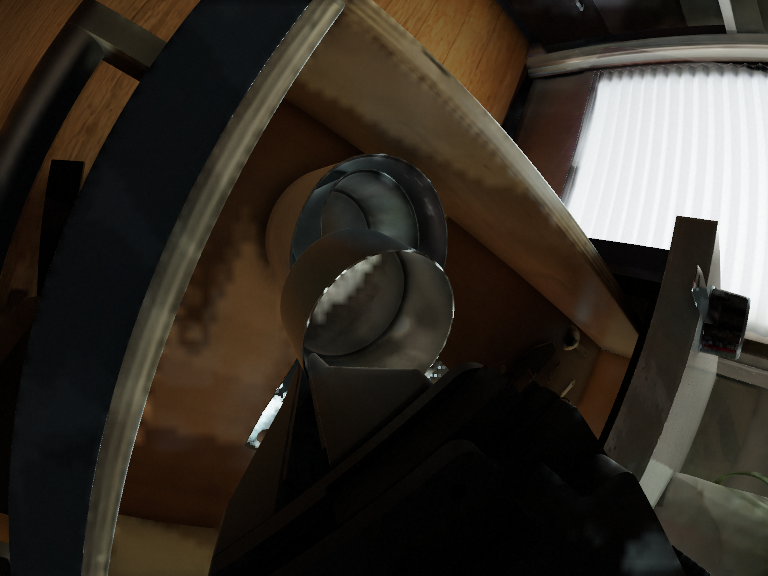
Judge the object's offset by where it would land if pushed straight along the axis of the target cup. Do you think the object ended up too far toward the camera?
Yes
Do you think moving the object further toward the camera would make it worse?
Yes
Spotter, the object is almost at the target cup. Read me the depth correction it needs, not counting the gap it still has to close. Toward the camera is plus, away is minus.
-20.6 mm
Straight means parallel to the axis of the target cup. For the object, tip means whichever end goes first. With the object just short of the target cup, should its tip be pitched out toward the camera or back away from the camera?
Out toward the camera
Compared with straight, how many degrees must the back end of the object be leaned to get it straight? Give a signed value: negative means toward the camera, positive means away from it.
+2°
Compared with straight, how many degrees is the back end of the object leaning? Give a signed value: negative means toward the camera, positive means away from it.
-2°
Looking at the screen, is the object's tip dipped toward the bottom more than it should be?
No
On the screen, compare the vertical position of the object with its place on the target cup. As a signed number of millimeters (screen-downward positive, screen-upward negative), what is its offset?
+21.6 mm
